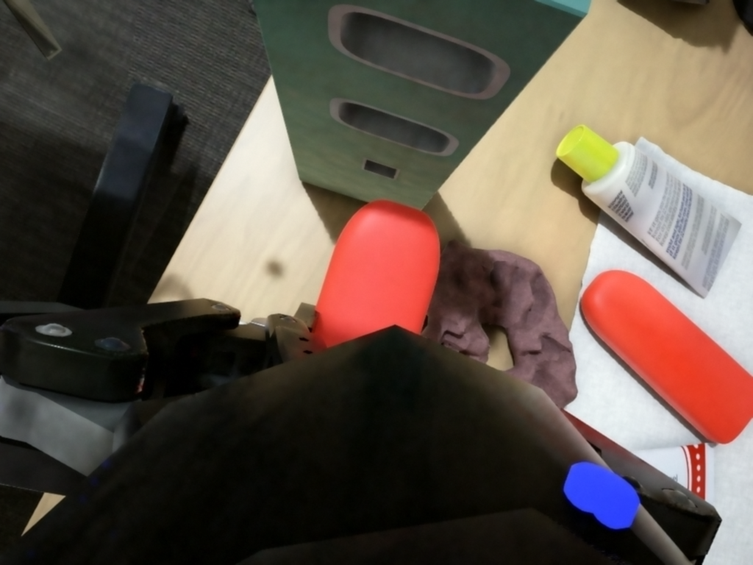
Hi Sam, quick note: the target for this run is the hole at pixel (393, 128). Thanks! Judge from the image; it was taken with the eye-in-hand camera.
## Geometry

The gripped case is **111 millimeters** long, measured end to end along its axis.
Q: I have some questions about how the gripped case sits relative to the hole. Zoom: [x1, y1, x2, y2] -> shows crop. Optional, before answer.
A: [190, 70, 510, 390]
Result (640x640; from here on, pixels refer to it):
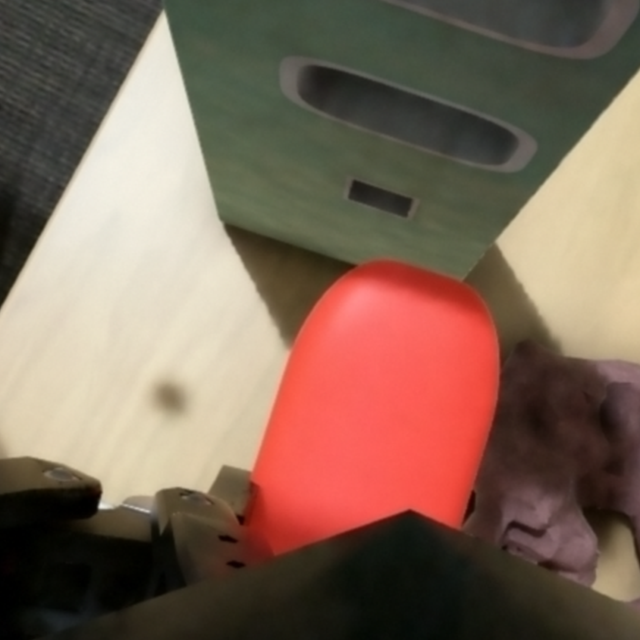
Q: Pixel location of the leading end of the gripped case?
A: (426, 270)
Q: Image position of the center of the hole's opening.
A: (406, 118)
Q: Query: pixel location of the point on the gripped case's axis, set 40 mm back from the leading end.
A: (362, 478)
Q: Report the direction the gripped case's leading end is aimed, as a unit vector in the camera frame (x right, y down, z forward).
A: [0.29, -0.95, -0.14]
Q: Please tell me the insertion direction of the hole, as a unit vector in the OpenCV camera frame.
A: [0.29, -0.95, 0.09]
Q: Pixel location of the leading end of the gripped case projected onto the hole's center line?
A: (371, 230)
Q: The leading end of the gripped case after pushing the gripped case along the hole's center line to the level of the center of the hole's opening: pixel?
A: (457, 166)
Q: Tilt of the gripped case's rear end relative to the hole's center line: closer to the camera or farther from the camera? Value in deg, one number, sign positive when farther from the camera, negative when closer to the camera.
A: 13
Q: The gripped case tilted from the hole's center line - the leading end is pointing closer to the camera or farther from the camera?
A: closer
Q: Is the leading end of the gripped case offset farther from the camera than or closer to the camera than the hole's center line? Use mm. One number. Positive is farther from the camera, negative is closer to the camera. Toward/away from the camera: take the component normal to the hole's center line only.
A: 13.6
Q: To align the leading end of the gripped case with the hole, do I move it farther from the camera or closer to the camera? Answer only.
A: closer
